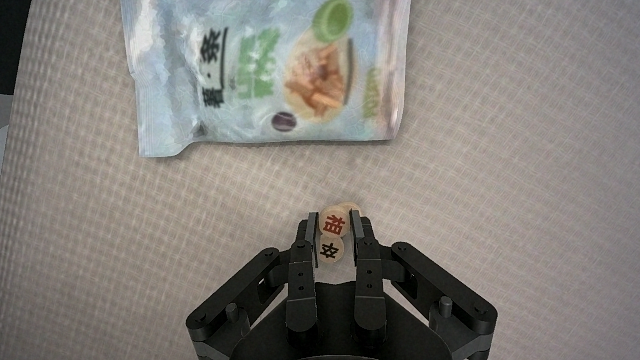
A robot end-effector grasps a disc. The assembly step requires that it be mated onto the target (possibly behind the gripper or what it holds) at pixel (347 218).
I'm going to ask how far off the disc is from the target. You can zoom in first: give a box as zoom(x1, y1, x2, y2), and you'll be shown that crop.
zoom(280, 160, 390, 270)
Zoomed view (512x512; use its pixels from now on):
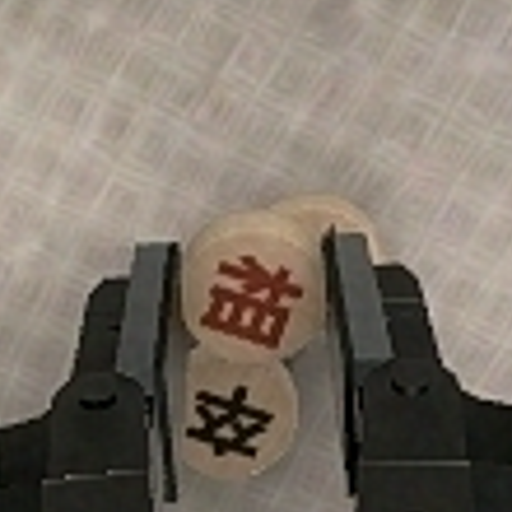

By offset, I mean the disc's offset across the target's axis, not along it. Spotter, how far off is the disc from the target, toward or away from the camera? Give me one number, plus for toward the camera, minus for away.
+5 mm

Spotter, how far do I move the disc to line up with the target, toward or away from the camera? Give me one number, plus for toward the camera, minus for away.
-5 mm

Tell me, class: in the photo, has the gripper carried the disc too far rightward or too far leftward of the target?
It has carried it too far leftward.

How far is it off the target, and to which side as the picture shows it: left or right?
10 mm to the left
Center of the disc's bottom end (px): (253, 272)
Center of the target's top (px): (315, 272)
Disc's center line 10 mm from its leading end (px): (253, 297)
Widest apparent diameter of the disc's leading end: 143 px
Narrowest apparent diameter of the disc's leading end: 132 px
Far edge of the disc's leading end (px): (261, 338)
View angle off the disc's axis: 22°
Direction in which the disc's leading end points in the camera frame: [0.05, -0.25, 0.97]
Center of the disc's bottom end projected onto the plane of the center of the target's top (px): (251, 253)
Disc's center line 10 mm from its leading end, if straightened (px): (254, 294)
